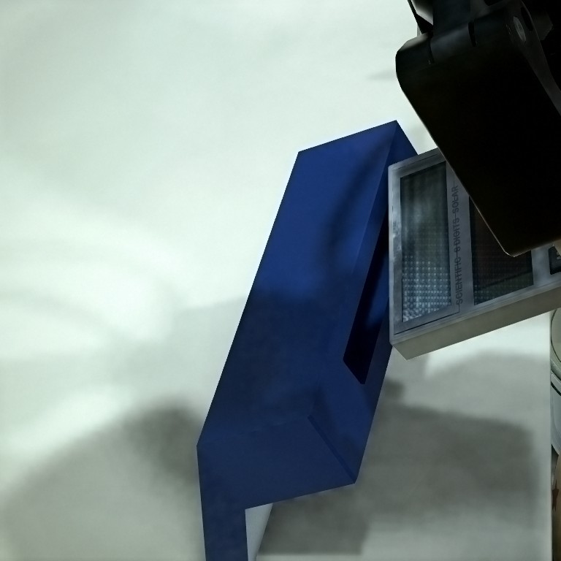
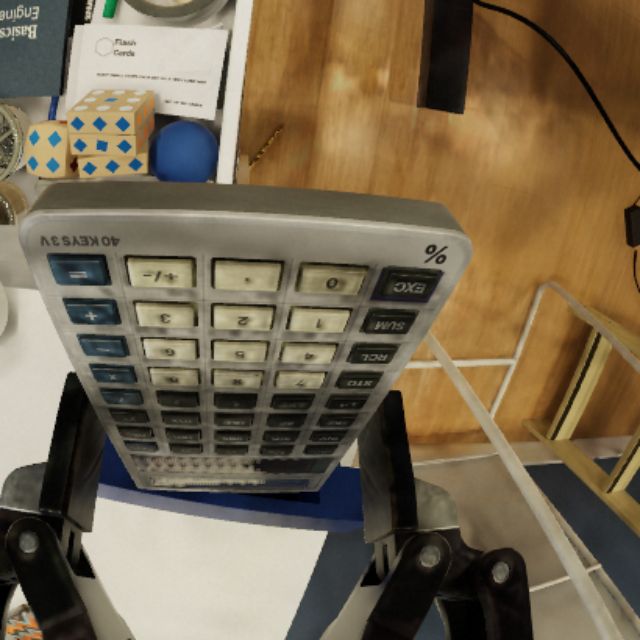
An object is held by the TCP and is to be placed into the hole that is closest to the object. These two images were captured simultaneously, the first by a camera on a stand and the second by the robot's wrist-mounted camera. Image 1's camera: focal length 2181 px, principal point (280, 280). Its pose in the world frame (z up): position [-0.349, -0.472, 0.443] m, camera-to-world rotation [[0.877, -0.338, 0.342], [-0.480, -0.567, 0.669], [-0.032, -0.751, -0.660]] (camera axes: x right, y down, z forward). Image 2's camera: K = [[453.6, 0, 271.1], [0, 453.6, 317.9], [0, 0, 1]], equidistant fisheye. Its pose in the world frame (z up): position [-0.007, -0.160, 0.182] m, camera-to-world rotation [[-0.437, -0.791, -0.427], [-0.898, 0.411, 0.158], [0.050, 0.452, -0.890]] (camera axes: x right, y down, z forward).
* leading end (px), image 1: (395, 261)
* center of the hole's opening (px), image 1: (378, 283)
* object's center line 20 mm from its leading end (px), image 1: (463, 236)
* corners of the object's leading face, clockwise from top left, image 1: (387, 165), (401, 188), (404, 365), (388, 342)
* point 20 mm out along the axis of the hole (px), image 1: (444, 264)
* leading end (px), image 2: (228, 481)
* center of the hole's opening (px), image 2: (236, 480)
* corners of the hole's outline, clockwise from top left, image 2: (151, 452), (320, 479), (319, 504), (146, 478)
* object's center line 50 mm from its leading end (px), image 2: (232, 433)
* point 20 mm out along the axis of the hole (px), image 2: (247, 468)
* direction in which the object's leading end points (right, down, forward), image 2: [-0.11, 0.60, 0.80]
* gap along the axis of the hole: 0.0055 m
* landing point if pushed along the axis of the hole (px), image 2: (225, 484)
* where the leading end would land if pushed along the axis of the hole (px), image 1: (377, 266)
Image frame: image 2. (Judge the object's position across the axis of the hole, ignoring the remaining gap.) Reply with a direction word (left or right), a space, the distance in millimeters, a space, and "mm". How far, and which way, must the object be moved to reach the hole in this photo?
right 4.4 mm
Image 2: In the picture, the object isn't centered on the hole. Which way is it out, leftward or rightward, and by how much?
Leftward, 4.4 mm
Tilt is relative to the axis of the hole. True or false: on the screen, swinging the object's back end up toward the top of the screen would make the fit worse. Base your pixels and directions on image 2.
True
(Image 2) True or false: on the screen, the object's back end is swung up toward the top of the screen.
True
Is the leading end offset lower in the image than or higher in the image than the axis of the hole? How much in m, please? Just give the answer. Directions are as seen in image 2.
lower, 0.0020 m
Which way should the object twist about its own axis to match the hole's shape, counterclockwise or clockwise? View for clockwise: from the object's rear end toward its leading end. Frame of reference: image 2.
clockwise
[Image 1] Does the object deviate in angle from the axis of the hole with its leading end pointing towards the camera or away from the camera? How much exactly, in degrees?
towards, 9°
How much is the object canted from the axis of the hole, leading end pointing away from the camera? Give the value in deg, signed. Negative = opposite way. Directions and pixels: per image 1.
-9
